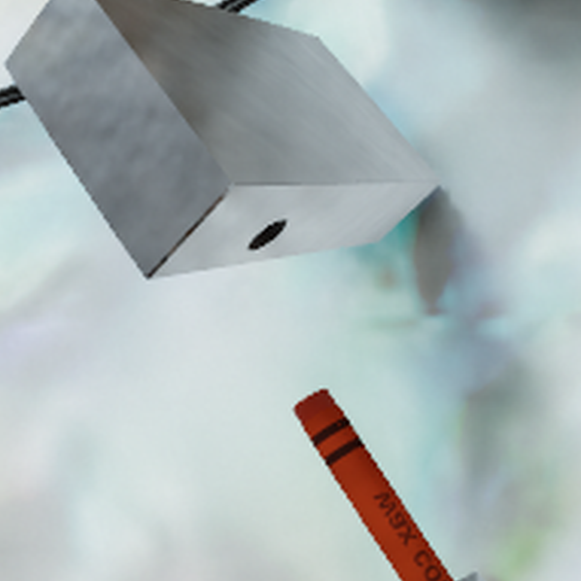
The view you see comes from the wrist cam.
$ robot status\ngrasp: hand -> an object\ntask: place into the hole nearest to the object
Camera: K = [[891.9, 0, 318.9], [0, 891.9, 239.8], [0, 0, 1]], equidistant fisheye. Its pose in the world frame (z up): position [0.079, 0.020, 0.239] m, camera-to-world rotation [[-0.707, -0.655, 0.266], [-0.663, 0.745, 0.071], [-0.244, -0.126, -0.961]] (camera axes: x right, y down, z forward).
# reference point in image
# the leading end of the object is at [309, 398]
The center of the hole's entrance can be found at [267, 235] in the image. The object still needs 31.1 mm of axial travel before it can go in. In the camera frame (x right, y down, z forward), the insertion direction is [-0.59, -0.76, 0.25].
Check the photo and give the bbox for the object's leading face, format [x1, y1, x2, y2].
[291, 386, 326, 409]
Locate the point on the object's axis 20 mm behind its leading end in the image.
[366, 488]
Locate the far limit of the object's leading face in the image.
[311, 400]
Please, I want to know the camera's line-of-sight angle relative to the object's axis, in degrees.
80
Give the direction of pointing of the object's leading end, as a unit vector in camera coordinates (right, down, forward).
[-0.53, -0.79, 0.31]
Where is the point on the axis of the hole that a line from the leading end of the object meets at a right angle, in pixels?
[362, 360]
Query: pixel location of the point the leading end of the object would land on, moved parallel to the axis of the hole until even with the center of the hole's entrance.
[214, 269]
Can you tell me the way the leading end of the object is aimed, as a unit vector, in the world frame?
[0.97, -0.22, -0.07]
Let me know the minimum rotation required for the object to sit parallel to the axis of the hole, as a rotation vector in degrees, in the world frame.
[-1, -4, 3]
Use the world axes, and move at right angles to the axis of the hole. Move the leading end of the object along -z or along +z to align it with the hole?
-z
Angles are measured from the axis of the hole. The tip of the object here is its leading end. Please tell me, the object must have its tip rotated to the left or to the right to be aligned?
To the left.
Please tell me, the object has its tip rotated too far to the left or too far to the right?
Too far to the right.
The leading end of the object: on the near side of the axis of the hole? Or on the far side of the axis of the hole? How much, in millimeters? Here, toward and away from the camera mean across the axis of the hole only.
2.8 mm to the near side
